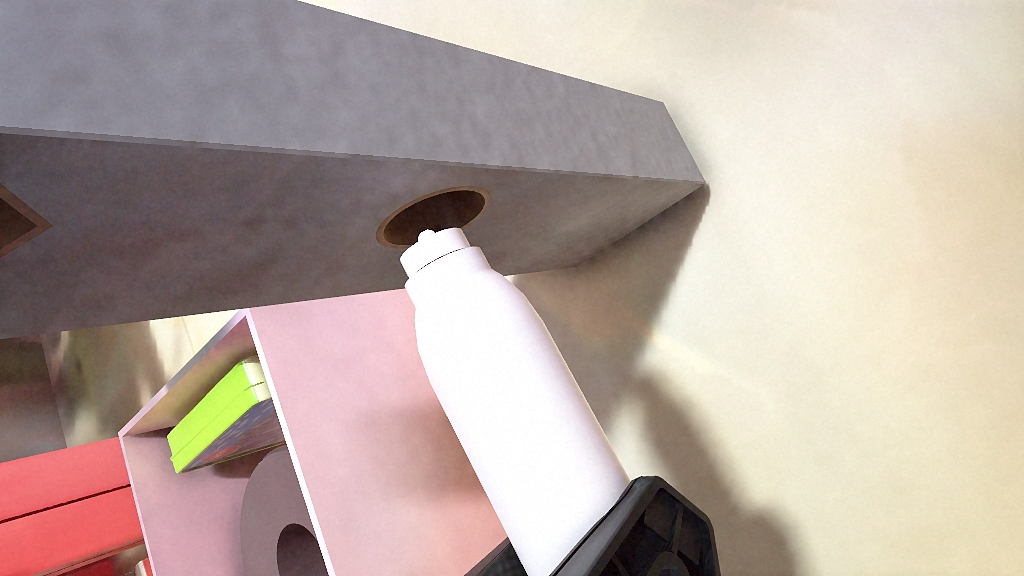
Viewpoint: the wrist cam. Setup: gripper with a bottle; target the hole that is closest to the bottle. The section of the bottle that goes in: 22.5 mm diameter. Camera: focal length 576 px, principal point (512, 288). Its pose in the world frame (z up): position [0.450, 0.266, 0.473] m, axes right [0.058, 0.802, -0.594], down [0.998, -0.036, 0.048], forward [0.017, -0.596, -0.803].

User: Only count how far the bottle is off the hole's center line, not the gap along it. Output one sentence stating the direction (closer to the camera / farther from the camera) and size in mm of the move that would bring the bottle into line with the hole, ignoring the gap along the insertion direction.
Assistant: Move it 15.9 mm farther from the camera.
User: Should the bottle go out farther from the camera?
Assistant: Yes
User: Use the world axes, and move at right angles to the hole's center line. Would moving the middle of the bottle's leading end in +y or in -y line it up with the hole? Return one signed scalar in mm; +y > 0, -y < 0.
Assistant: -7.1
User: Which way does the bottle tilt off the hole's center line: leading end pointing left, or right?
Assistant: Left
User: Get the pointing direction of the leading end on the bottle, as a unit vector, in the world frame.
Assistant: [-0.89, -0.44, 0.12]
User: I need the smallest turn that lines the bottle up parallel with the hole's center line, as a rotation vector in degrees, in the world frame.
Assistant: [3, -6, -2]
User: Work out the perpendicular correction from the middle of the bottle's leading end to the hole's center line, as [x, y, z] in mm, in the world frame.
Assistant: [3.2, -7.1, -14.1]
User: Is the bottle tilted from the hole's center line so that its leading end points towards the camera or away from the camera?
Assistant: Towards
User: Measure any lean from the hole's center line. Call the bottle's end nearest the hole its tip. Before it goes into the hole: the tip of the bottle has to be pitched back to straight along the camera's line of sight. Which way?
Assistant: Away from the lens
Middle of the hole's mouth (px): (435, 219)
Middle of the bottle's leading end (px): (423, 231)
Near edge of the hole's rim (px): (427, 197)
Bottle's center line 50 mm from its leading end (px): (553, 476)
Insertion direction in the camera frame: [-0.38, -0.90, 0.23]
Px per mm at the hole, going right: 4.6
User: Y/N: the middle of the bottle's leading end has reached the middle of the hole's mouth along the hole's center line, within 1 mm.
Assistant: No
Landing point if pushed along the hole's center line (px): (409, 194)
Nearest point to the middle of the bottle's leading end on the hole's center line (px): (448, 251)
